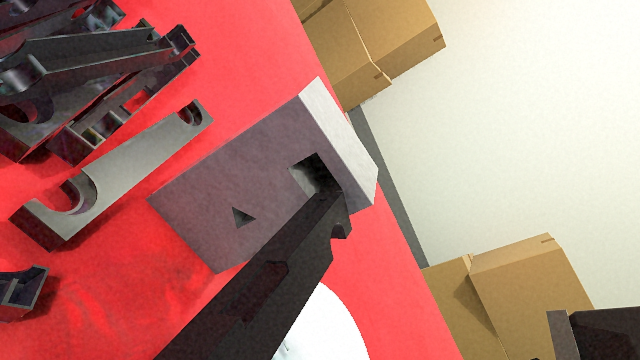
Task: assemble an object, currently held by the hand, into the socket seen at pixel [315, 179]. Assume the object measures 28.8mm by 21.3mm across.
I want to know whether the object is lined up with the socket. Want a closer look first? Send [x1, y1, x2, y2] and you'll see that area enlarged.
[150, 100, 400, 350]
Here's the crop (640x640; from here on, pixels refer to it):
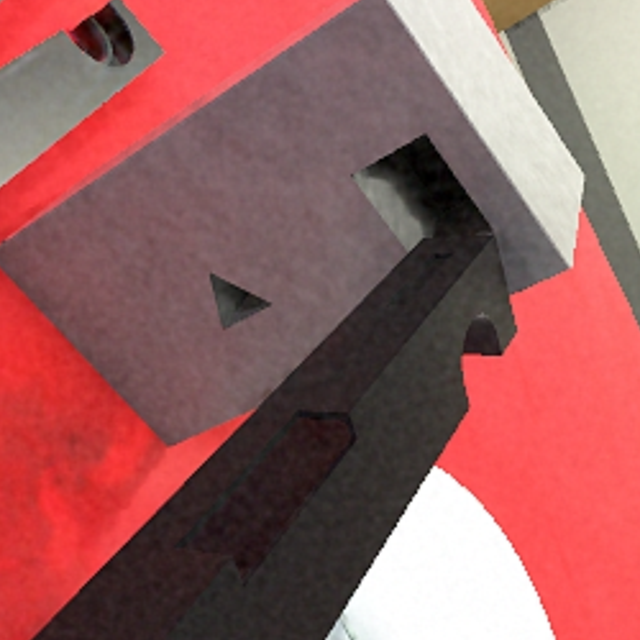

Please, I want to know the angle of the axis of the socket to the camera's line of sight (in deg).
31°

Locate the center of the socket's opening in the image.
(422, 203)

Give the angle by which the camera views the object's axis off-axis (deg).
36°

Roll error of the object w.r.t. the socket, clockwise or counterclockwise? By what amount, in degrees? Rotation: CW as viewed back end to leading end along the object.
clockwise, 19°

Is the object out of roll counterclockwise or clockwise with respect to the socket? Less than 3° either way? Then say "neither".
clockwise

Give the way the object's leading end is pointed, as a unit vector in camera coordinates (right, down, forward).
[0.40, -0.39, 0.83]

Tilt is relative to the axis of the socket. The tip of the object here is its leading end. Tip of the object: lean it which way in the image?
Left

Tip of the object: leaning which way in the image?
Right

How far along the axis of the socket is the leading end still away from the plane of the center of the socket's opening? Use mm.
4.8 mm

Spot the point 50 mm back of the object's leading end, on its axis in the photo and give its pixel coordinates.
(387, 390)

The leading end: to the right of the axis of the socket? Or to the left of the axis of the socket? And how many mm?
right, 19.8 mm

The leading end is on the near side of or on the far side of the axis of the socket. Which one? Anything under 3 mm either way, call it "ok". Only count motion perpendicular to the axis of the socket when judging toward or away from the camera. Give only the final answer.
far side

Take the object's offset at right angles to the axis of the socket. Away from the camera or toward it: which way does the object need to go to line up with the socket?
toward

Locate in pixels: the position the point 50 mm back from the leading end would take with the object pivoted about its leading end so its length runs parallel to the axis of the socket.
(430, 410)

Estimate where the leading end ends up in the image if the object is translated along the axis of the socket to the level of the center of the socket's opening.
(473, 275)

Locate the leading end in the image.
(470, 284)
